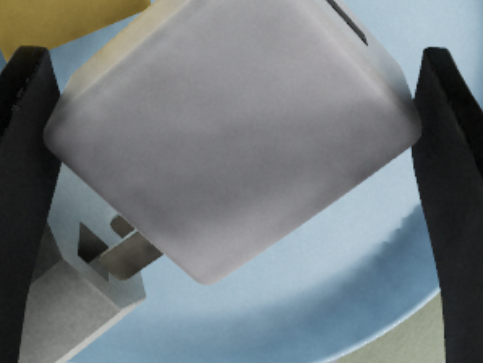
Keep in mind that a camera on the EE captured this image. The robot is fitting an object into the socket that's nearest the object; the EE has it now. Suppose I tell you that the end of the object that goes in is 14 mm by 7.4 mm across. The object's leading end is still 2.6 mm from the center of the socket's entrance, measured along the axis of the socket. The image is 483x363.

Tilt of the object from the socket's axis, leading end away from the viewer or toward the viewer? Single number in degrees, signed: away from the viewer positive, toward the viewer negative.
13
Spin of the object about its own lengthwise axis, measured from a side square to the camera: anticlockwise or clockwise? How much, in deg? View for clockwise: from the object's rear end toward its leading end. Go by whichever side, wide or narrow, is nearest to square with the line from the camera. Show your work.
Across its leading end, its midline runs from (101, 240) to (126, 262)
Square to the camera, that would run from (103, 237) to (124, 265)
So it's rolled about 23° anticlockwise
Final answer: anticlockwise, 23°
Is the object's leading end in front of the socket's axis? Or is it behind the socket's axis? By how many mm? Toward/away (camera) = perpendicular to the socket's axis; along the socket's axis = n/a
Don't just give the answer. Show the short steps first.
Leading end at (114, 251), socket at (93, 250)
Gap along the axis ≈ 2.6 mm
Pushed straight in, it lands at (105, 259)
Its miss has a component of 3.0 px away from the viewer
Scale that way ≈ 1.67 px/mm
Offset = 3.0 / 1.67 = 1.8 mm
Final answer: behind, 1.8 mm
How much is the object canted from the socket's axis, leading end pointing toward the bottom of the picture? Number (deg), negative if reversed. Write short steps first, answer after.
Leading end at (114, 251)
50 mm back along its center line: (305, 110)
If it were straight, that would be at (300, 90)
The difference has a component of 16.7 px toward the bottom of the picture
At about 5.28 px/mm, that's 16.7 / 5.28 = 3.2 mm
Its rear end leans asin(3.2 / 50) = 4° that way, so its leading end points toward the top of the picture
Final answer: -4
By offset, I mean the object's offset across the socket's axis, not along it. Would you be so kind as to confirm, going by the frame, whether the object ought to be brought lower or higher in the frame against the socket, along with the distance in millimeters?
Higher, 2.8 mm
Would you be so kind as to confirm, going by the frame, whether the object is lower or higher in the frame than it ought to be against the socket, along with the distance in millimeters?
Lower, 2.8 mm
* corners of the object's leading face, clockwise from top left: (107, 221), (131, 242), (121, 283), (95, 261)
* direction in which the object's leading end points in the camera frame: [-0.72, 0.62, 0.31]
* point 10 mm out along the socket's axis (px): (129, 220)
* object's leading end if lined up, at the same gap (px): (103, 242)
